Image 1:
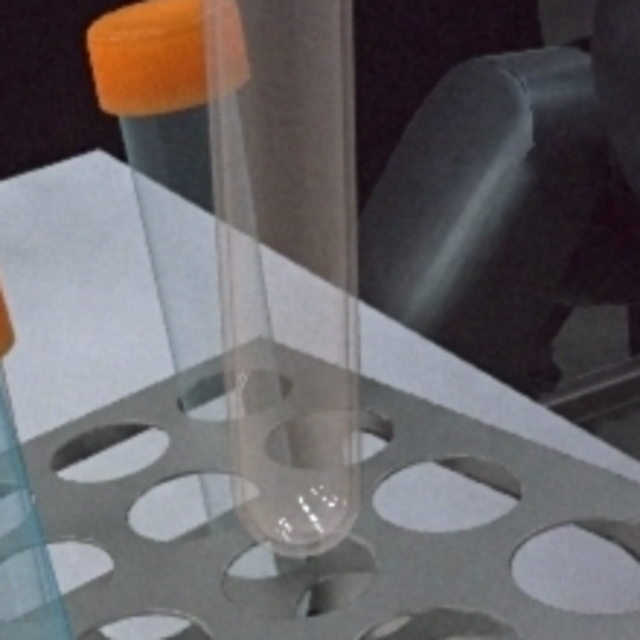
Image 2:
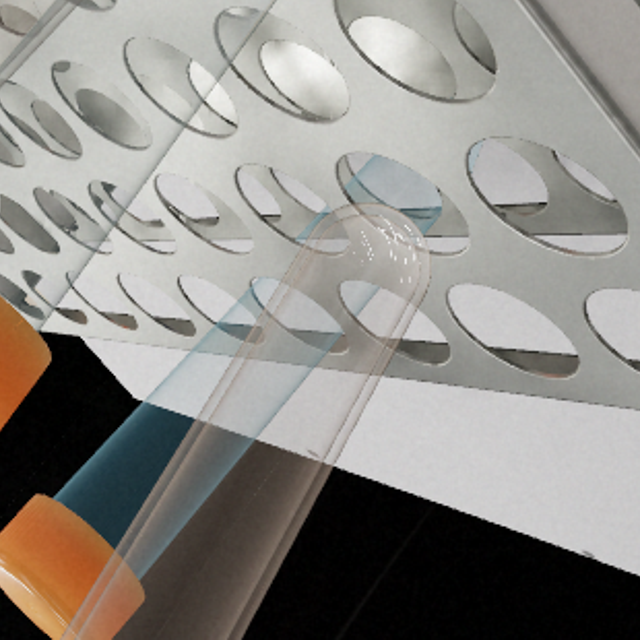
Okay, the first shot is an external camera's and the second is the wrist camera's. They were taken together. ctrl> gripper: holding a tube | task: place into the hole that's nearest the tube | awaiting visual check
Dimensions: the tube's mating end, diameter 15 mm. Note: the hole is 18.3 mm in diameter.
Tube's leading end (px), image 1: (298, 550)
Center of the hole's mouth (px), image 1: (298, 571)
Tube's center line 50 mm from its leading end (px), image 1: (281, 122)
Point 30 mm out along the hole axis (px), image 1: (260, 344)
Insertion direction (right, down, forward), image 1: [0.21, 0.88, 0.42]
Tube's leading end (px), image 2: (392, 220)
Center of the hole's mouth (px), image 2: (401, 205)
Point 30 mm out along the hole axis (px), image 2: (268, 403)
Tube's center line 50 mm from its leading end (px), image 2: (185, 580)
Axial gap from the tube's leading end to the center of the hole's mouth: 2.7 mm
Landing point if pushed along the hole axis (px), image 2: (403, 203)
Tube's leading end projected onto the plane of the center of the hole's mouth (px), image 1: (302, 568)
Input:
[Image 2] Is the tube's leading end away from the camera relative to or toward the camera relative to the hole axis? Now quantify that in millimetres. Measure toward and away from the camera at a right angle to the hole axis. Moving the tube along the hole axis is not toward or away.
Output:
Toward, 0.7 mm
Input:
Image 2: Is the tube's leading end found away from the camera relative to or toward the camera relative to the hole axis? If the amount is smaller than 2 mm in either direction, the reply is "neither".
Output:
neither
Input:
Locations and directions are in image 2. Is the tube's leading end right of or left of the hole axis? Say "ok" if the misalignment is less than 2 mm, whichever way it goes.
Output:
ok
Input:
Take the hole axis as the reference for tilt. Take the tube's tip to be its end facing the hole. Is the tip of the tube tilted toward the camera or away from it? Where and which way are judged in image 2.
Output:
away
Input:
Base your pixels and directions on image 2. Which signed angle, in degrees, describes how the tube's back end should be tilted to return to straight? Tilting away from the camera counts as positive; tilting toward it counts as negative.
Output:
+8°
